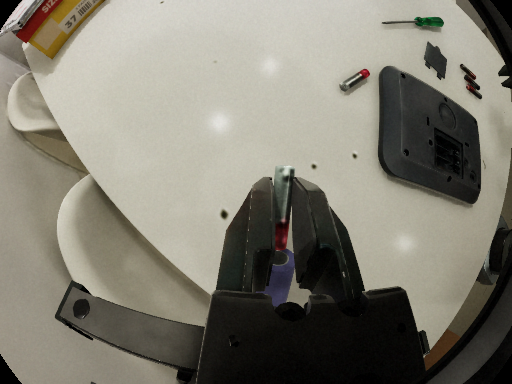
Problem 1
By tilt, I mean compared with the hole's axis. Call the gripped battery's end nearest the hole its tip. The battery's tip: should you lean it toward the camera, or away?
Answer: away
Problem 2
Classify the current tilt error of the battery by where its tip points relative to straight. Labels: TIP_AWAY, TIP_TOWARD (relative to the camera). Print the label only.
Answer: TIP_TOWARD
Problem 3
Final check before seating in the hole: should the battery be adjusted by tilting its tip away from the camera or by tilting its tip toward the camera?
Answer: It should be adjusted by tilting its tip 17.5° away from the camera.
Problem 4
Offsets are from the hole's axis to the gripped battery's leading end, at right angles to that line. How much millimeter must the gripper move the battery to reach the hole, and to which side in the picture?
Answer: 1.0 mm to the right
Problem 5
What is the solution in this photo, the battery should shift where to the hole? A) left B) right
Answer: B
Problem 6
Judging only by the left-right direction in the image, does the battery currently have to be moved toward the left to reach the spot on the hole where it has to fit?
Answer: No
